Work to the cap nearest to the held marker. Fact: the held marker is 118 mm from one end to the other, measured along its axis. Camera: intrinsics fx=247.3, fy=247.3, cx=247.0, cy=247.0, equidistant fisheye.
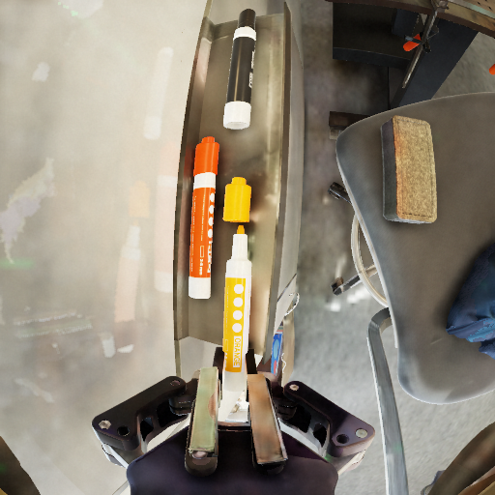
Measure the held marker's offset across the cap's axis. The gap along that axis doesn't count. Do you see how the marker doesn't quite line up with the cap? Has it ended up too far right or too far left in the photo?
It's ended up too far right.

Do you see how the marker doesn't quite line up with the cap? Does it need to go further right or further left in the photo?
It needs to go further left.

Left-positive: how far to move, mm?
3.7 mm

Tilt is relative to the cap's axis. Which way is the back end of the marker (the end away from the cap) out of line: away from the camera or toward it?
Toward it

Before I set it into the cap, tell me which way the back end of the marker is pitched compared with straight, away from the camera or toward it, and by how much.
Toward the camera by 9°

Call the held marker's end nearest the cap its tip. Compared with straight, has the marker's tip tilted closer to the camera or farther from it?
Farther from the camera.
